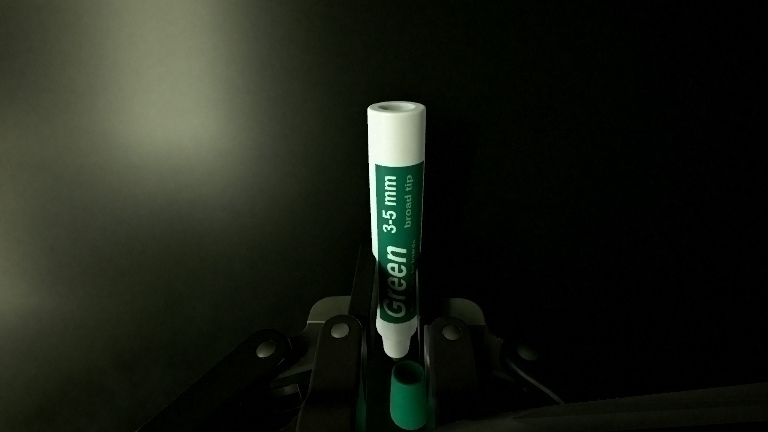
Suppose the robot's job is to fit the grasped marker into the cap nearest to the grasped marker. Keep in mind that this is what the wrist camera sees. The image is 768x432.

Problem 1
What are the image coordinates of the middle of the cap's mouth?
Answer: (408, 372)

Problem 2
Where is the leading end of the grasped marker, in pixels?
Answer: (396, 358)

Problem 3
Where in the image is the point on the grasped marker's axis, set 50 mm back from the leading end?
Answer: (396, 271)

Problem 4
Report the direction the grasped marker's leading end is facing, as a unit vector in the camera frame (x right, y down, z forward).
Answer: [0.02, 0.87, 0.49]

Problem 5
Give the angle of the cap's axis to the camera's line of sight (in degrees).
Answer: 48°

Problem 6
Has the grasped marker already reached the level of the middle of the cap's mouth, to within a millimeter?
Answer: No

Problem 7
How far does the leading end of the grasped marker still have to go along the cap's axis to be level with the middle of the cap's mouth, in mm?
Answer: 7.2 mm

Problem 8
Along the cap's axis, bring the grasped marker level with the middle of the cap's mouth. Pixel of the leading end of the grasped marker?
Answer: (396, 371)

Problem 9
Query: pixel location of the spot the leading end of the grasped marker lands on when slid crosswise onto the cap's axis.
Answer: (408, 359)

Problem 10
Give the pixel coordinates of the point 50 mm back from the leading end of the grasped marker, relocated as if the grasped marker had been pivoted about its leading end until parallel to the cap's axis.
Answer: (396, 257)

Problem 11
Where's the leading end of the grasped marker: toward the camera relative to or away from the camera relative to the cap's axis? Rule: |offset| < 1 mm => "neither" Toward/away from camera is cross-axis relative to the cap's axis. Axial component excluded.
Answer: neither

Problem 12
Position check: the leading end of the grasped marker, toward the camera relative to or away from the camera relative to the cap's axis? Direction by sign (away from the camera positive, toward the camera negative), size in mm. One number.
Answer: 0.1

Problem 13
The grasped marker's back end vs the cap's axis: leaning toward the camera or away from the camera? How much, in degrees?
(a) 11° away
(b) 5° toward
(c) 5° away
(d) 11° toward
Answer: d

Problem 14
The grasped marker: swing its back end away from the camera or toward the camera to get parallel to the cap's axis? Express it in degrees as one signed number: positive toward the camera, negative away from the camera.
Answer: -11
